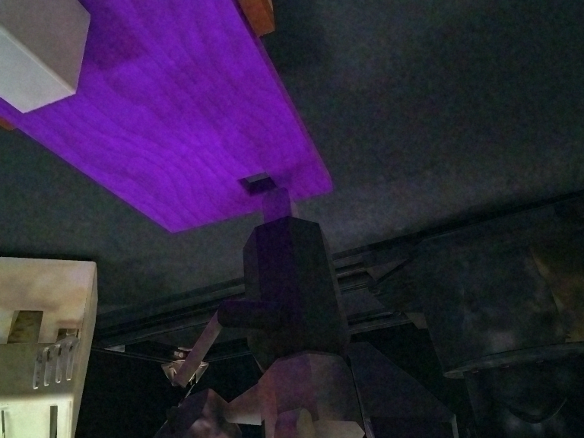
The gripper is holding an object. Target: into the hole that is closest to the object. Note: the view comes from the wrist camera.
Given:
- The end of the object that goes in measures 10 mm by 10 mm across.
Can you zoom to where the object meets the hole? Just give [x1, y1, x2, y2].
[170, 140, 330, 300]
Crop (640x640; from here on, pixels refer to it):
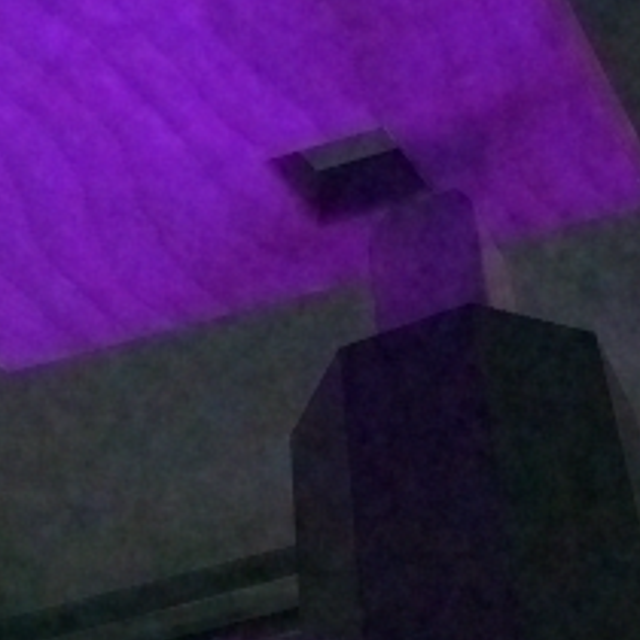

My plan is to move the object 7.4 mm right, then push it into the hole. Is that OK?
Not yet. That move goes the wrong way. Tilt the object's tail end 16° to the far side, pivoting on its leading end. Move the object 7.4 mm left. Then guide it straight in.

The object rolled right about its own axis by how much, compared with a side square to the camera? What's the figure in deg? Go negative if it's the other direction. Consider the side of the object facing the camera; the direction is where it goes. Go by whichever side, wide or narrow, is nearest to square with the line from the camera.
-15
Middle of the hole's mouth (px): (349, 178)
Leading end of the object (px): (434, 225)
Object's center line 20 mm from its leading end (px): (458, 386)
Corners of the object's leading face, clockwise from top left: (376, 210), (460, 179), (491, 239), (410, 268)
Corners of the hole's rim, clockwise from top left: (264, 164), (383, 130), (431, 193), (318, 223)
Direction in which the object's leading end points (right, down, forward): [-0.12, -0.71, 0.70]
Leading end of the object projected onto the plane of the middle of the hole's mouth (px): (429, 170)
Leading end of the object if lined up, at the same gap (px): (353, 233)
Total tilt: 16°
